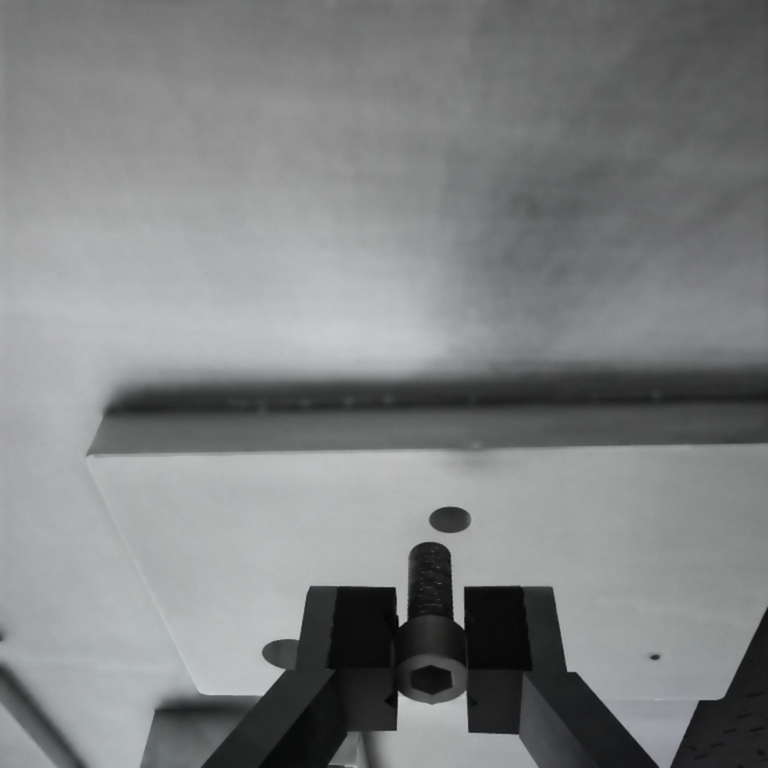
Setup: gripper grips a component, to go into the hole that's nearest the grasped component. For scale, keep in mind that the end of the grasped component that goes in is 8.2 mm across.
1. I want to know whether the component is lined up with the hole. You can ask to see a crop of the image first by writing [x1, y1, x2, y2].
[280, 350, 640, 710]
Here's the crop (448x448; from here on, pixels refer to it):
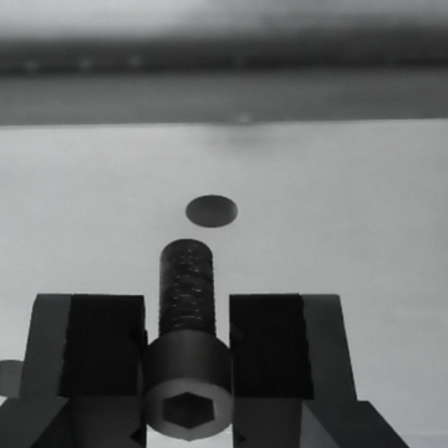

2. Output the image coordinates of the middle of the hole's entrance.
(212, 212)

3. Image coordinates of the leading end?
(186, 255)

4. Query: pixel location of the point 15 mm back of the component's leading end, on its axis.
(187, 330)

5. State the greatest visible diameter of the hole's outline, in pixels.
52

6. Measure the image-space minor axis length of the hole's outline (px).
32

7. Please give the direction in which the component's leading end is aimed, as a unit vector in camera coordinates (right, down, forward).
[0.04, -0.52, 0.85]

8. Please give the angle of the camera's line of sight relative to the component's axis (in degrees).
44

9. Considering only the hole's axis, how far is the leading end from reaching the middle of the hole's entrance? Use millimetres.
15 mm

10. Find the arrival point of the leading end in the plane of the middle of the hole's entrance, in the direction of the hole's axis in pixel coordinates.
(186, 178)

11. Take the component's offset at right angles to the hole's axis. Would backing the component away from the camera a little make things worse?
No

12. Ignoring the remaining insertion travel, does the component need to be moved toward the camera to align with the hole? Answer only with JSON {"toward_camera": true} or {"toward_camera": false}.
{"toward_camera": false}

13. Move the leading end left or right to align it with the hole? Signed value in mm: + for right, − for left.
4

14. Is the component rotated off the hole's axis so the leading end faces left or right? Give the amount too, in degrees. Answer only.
1° left

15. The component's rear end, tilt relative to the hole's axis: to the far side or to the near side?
Near side

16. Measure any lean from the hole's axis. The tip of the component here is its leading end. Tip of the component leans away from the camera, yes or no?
Yes

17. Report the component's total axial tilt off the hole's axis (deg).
10
